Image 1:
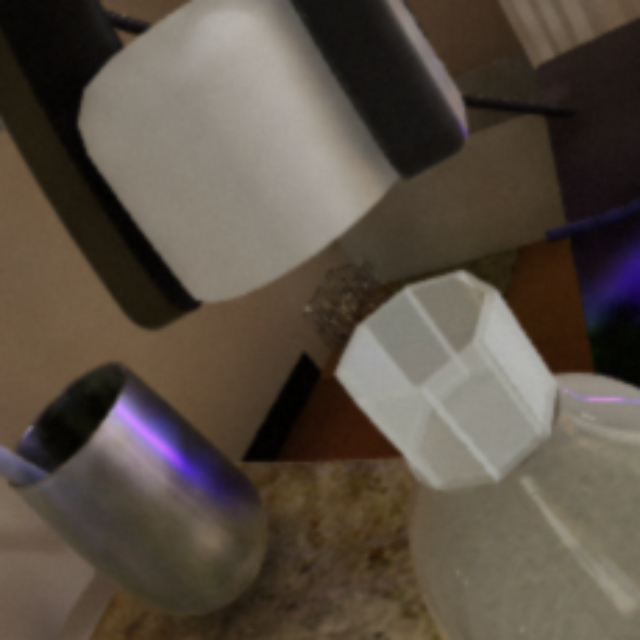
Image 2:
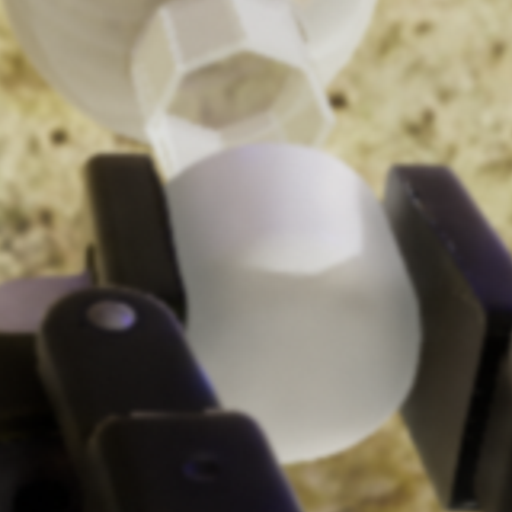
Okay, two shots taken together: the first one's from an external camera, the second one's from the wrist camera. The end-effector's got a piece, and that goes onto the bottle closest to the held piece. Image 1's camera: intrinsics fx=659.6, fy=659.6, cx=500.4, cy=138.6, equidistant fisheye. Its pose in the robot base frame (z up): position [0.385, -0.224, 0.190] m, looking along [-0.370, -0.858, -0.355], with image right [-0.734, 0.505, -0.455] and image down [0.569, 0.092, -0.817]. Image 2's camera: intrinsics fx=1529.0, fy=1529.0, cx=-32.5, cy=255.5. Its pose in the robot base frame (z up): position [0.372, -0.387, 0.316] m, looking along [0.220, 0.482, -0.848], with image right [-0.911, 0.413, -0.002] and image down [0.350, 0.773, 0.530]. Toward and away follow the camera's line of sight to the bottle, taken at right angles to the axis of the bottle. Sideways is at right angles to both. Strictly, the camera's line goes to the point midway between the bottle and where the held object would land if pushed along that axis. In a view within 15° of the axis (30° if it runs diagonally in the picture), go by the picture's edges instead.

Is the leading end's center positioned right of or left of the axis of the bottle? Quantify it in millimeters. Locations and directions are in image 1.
Left, 2 mm

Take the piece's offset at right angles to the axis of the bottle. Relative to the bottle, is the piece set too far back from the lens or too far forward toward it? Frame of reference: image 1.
Too far forward toward the lens, 4 mm.
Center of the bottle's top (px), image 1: (412, 333)
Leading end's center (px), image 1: (298, 211)
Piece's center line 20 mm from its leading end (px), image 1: (189, 48)
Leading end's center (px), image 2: (259, 254)
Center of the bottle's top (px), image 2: (240, 126)
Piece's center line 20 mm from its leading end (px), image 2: (288, 357)
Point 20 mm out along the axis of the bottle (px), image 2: (267, 208)
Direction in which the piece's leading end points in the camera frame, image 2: [0.02, -0.52, 0.85]
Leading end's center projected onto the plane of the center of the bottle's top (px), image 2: (230, 159)
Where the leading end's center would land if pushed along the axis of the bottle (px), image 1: (408, 358)
